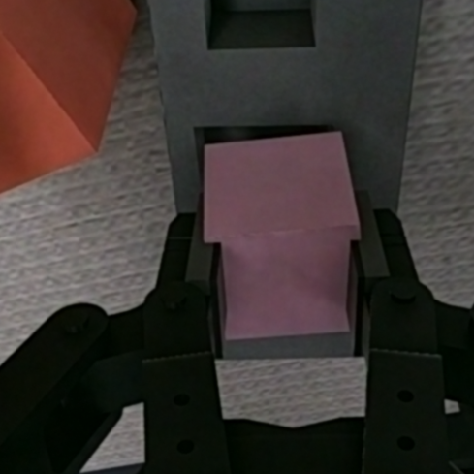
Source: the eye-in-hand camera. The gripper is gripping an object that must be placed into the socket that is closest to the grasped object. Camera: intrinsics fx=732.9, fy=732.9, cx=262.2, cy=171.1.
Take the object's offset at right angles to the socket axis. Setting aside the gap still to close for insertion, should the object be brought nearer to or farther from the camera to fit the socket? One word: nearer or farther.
farther

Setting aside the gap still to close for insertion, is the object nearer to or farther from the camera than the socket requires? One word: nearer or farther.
nearer

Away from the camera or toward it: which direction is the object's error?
Toward the camera.

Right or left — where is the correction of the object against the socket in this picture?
Left

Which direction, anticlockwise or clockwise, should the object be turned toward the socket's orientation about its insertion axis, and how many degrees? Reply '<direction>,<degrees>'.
clockwise,6
